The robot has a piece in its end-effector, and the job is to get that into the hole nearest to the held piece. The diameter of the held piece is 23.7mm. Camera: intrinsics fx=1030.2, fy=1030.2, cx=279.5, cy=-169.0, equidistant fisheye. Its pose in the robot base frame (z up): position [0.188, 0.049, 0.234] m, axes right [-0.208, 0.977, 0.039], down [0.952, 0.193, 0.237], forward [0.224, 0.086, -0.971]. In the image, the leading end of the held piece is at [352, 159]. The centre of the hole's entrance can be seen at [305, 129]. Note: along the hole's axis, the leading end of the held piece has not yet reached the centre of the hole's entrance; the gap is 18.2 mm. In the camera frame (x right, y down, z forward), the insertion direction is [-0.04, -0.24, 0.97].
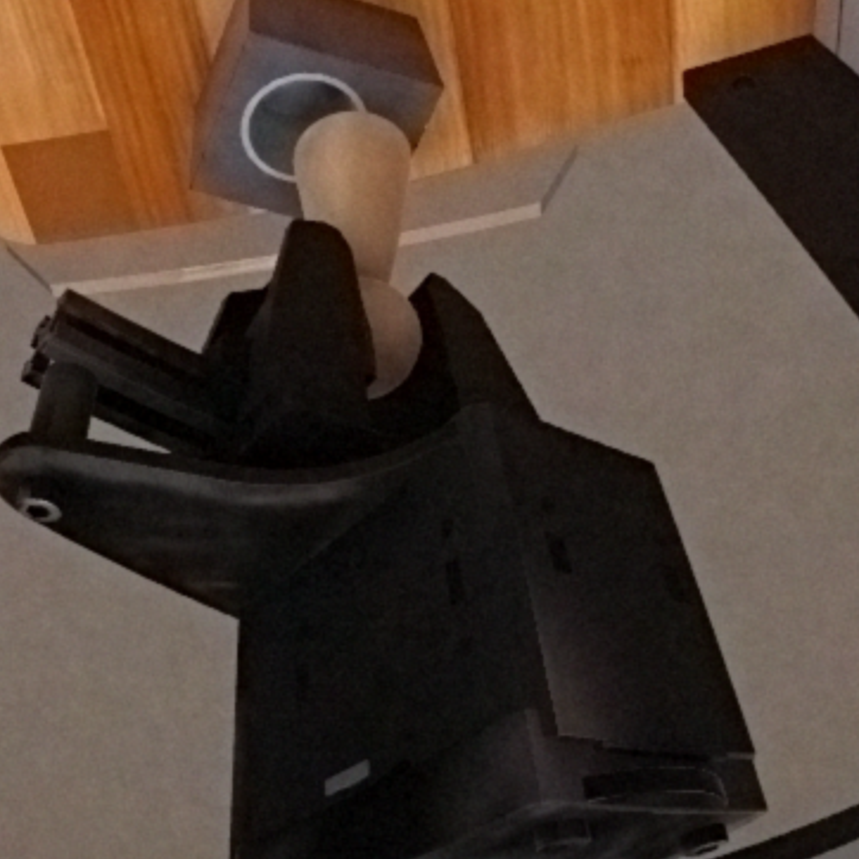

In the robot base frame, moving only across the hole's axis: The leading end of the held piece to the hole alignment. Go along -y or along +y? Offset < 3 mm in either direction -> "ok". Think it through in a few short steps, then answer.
Move right ≈ -8.8 mm, along [-0.35, 0.94, 0.00]
Move farther from the camera ≈ 1.9 mm, along [0.94, 0.35, 0.00]
y: -8.8 × 0.94 + 1.9 × 0.35 = -7.6 mm
Answer: -y
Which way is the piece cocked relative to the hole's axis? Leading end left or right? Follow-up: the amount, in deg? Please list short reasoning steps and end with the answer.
Leading end at [352, 159]
30 mm back along its center line: [356, 256]
If it were straight, that would be at [369, 247]
The difference has a component of 14.6 px left
At about 5.7 px/mm, that's 14.6 / 5.7 = 2.6 mm
Its rear end leans asin(2.6 / 30) = 5° that way, so its leading end points right
Answer: 5° right
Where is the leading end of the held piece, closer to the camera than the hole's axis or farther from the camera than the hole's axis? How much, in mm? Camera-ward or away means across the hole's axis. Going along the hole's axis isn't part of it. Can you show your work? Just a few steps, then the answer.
Leading end at [352, 159], hole at [305, 129]
Gap along the axis ≈ 18.2 mm
Pushed straight in, it lands at [343, 115]
Its miss has a component of 7.6 px closer to the camera
Scale that way ≈ 3.94 px/mm
Offset = 7.6 / 3.94 = 1.9 mm
Answer: 1.9 mm closer
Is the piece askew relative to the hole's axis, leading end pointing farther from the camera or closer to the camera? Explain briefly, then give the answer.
Leading end at [352, 159]
30 mm back along its center line: [356, 256]
If it were straight, that would be at [369, 247]
The difference has a component of 6.8 px farther from the camera
At about 4.38 px/mm, that's 6.8 / 4.38 = 1.6 mm
Its rear end leans asin(1.6 / 30) = 3° that way, so its leading end points closer to the camera
Answer: Closer
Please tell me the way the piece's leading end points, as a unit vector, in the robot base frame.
[-0.08, 0.06, -0.99]
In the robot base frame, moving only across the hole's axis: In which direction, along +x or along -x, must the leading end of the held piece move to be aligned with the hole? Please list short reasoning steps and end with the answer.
Move right ≈ -8.8 mm, along [-0.35, 0.94, 0.00]
Move farther from the camera ≈ 1.9 mm, along [0.94, 0.35, 0.00]
x: -8.8 × -0.35 + 1.9 × 0.94 = 4.9 mm
Answer: +x
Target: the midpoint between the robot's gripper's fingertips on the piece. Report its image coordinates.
[351, 292]
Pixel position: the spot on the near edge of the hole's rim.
[296, 80]
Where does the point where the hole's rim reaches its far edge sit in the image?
[312, 175]
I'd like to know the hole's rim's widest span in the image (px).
114
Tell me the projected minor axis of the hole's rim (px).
96
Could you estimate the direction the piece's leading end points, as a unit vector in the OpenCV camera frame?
[0.04, -0.30, 0.95]
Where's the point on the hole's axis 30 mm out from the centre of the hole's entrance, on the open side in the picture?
[314, 206]
